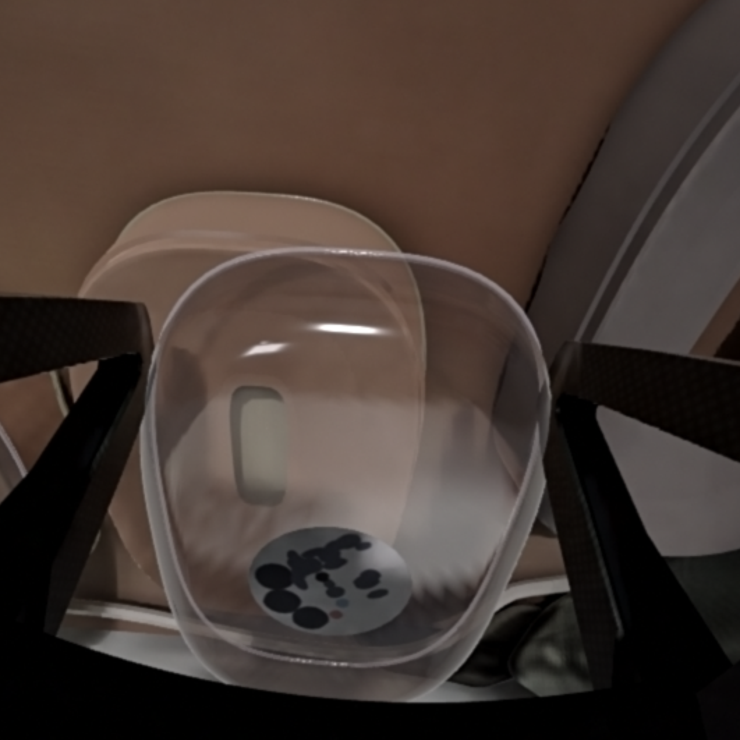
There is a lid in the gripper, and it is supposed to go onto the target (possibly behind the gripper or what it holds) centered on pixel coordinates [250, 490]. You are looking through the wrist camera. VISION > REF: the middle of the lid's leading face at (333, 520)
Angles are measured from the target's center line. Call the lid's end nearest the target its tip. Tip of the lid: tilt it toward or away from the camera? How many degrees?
Toward, 5°
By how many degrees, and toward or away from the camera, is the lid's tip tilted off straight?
5 degrees, away from the camera.
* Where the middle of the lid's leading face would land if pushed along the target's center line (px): (334, 496)
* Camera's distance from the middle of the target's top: 13.3 cm
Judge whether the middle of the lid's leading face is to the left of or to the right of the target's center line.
Right
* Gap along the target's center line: 9.6 mm
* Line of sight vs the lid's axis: 43 degrees
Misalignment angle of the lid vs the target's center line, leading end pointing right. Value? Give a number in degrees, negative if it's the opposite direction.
1
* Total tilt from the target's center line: 5 degrees
